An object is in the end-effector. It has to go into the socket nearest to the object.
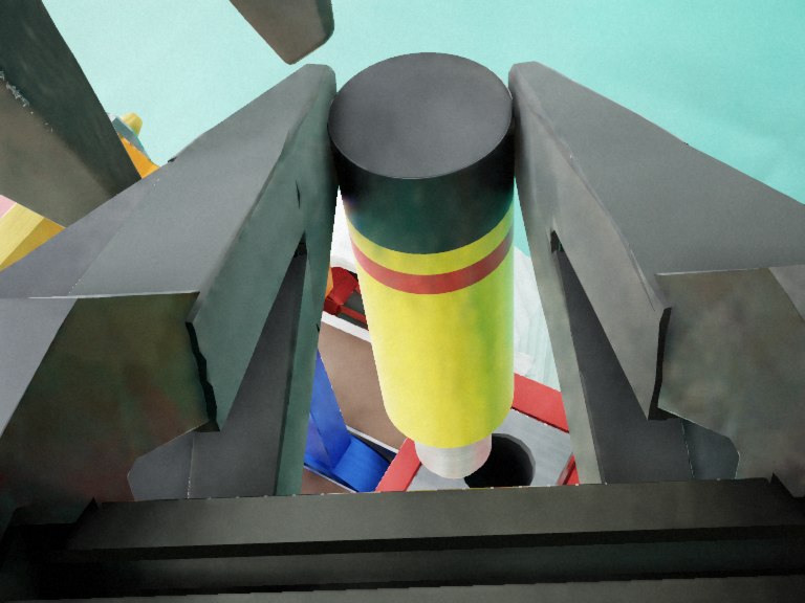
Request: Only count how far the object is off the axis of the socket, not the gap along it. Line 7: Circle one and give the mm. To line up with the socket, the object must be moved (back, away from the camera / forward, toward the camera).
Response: Back, away from the camera, 2.8 mm
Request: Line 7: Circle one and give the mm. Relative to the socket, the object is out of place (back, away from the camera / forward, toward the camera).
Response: Forward, toward the camera, 2.8 mm
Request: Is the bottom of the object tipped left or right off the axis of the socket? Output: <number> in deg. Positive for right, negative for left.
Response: -1
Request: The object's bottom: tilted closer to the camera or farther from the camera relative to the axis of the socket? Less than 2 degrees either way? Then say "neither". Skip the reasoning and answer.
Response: closer
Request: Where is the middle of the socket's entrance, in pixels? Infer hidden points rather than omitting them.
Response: (498, 466)
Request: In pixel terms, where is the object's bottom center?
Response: (454, 450)
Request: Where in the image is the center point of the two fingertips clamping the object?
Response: (424, 129)
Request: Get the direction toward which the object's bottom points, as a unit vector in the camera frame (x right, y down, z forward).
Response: [0.09, 0.60, 0.79]
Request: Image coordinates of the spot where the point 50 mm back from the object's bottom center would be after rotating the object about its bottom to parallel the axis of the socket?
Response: (430, 298)
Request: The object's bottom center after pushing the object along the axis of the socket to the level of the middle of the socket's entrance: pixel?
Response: (459, 483)
